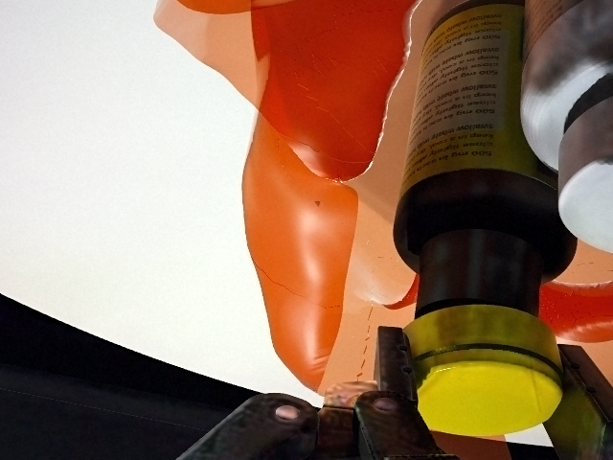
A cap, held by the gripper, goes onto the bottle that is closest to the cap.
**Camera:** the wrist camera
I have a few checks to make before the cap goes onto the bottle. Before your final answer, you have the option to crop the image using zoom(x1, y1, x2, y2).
zoom(380, 230, 610, 460)
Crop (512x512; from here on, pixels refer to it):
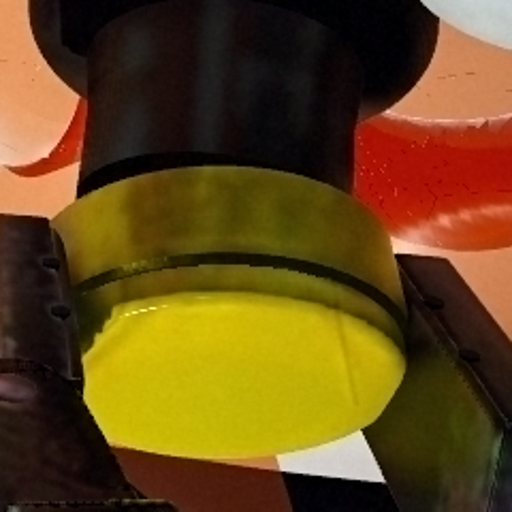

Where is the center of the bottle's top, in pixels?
(211, 216)

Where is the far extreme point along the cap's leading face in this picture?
(204, 347)

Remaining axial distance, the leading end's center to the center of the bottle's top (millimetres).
6.1 mm

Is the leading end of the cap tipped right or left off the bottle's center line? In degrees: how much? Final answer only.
Left, 8 degrees

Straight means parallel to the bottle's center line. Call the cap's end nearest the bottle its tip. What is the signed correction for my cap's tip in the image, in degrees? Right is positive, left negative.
8°

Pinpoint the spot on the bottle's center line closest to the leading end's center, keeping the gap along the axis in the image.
(207, 265)

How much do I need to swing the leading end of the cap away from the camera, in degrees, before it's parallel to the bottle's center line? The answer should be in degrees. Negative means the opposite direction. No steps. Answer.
-7

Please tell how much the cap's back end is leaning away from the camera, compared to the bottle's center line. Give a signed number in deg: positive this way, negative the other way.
-7

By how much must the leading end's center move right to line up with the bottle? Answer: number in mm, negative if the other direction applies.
-0.1

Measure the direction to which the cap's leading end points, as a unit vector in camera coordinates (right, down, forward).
[0.09, -0.76, 0.65]

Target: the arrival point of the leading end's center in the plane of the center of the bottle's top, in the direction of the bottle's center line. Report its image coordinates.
(212, 216)

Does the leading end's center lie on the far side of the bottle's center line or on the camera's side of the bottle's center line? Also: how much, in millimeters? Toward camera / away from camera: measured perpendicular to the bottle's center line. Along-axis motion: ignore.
Camera's side, 0.2 mm

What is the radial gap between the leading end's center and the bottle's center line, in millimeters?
0.2 mm
